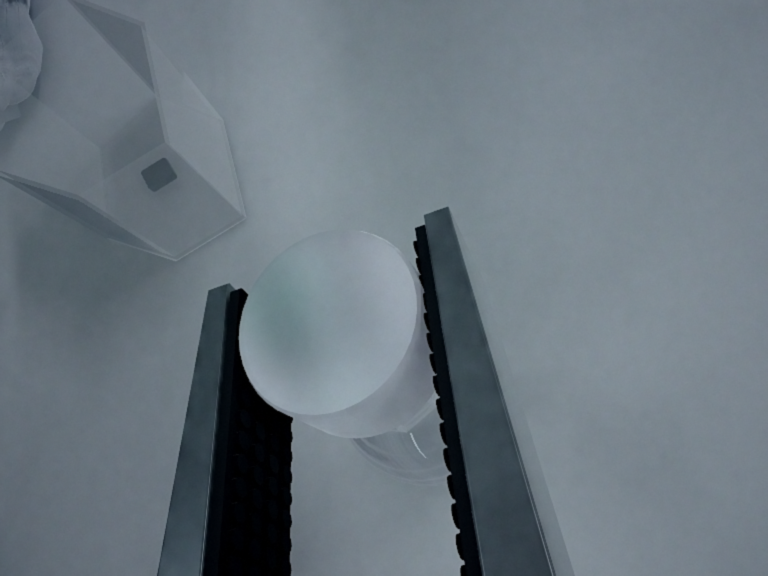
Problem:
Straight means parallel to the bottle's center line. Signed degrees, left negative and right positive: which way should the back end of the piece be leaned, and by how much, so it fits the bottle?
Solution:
+11°
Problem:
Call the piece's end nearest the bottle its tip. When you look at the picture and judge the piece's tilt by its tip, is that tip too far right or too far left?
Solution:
The tip is too far right.
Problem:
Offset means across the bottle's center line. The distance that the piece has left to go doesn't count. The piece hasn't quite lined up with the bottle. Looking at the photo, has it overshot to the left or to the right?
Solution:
It has overshot to the right.
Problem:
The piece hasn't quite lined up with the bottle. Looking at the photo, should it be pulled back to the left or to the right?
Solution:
It should be pulled back to the left.
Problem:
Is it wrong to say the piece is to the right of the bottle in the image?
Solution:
No
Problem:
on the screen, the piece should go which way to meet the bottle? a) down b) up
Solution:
b
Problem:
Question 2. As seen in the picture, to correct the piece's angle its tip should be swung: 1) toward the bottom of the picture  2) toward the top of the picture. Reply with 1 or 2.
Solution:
2
